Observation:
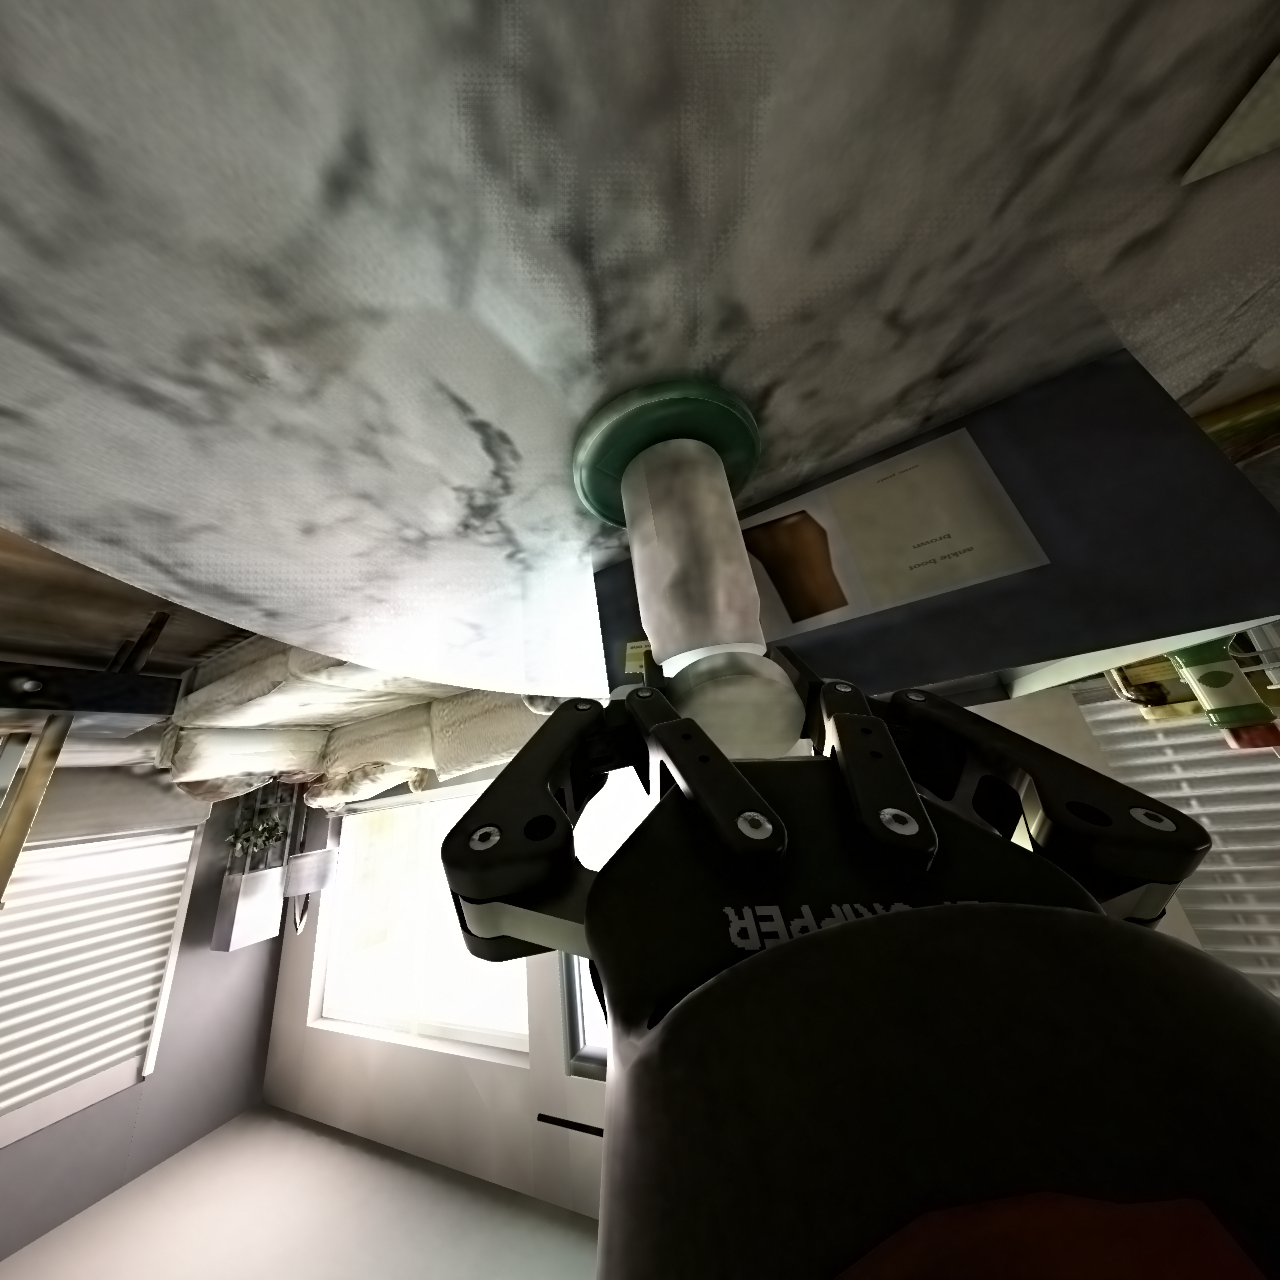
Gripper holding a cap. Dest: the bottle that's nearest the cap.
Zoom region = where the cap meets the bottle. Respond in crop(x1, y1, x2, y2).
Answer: crop(630, 610, 860, 840)
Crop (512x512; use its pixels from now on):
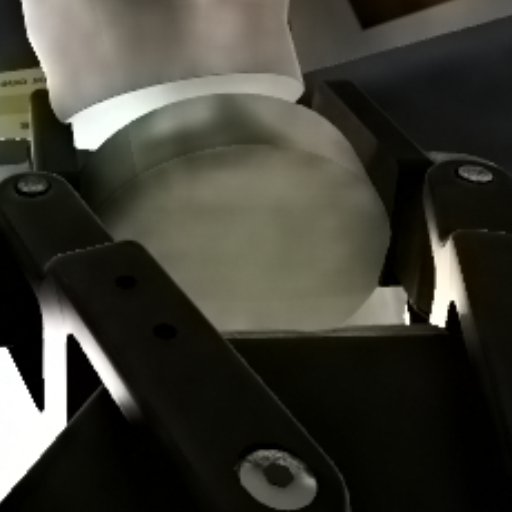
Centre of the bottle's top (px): [178, 116]
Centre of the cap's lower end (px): [212, 212]
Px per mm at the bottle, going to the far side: 1.4
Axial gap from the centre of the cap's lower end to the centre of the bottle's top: 17.6 mm
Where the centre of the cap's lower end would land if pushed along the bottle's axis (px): [191, 113]

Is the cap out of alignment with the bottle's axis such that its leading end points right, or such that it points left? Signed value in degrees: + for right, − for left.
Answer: -3

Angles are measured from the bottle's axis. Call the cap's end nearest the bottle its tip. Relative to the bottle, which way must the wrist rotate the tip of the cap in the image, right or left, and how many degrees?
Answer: Right, 3 degrees

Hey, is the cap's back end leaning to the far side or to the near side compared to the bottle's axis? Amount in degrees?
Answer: Near side, 38°

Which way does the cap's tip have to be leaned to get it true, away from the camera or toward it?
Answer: Toward
